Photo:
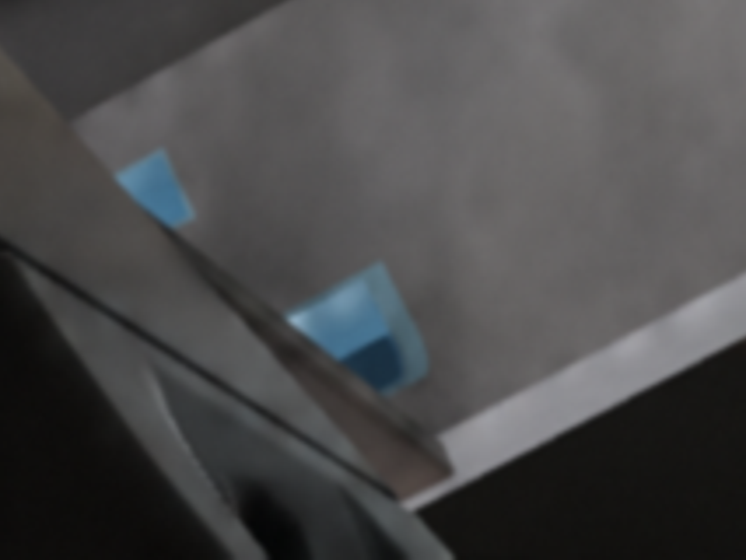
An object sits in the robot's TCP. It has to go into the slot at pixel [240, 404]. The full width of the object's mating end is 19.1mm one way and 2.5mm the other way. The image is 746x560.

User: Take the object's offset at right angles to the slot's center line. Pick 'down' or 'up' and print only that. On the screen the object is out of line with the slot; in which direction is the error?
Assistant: down

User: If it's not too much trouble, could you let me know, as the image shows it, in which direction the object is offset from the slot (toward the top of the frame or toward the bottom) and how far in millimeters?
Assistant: Toward the bottom of the frame, 8.6 mm

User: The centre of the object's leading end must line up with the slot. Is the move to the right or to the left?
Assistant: left

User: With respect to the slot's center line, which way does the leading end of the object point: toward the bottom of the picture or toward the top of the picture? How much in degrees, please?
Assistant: down, 11°

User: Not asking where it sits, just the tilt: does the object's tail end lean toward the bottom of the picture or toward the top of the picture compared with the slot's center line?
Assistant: up

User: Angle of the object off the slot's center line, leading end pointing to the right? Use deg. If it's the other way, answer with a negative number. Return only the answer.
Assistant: 9

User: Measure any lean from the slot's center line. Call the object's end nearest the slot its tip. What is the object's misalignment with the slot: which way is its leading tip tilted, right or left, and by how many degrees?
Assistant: Right, 9 degrees
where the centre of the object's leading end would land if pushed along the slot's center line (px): (351, 535)
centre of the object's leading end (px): (326, 528)
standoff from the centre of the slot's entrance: 7.5 mm
